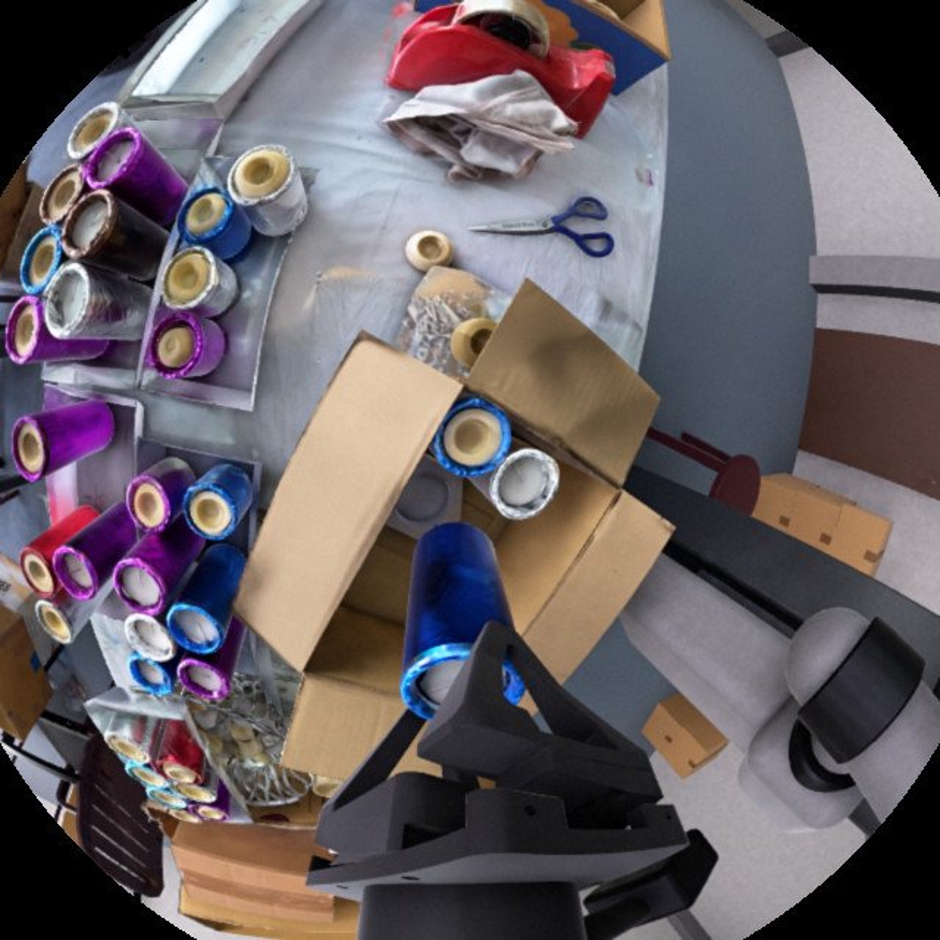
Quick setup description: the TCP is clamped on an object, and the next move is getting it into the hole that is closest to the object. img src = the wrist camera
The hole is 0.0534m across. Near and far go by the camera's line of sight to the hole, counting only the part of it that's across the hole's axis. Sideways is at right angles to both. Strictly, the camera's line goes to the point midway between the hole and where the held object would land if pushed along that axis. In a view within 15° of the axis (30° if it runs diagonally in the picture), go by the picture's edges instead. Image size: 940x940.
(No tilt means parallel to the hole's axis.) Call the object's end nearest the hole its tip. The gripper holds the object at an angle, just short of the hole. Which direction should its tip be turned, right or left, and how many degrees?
Left, 13 degrees
